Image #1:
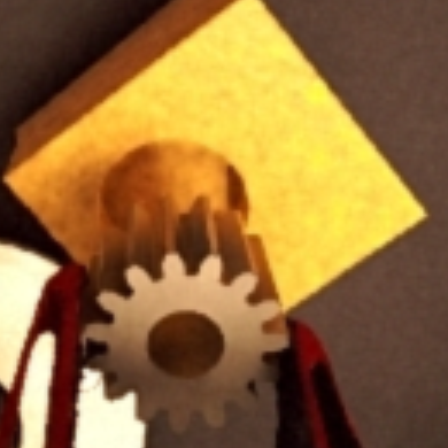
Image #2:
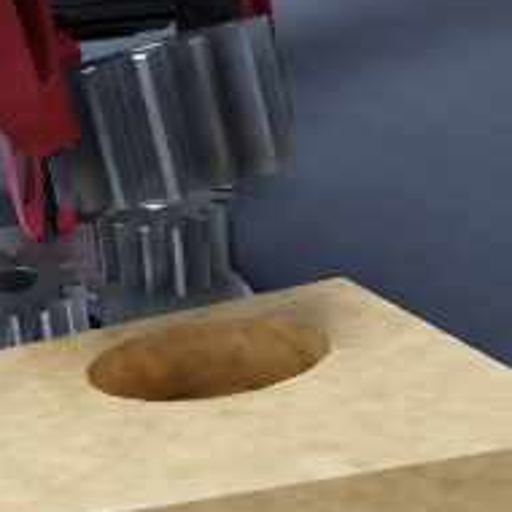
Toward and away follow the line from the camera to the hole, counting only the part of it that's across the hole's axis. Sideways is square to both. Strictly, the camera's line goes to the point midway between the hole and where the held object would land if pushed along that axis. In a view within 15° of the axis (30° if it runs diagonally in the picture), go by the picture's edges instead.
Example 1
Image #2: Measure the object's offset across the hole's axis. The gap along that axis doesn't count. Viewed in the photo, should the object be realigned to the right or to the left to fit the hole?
Left
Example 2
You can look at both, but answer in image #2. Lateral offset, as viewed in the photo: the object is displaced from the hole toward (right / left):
Right
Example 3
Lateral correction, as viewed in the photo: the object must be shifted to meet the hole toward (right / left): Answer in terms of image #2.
Left
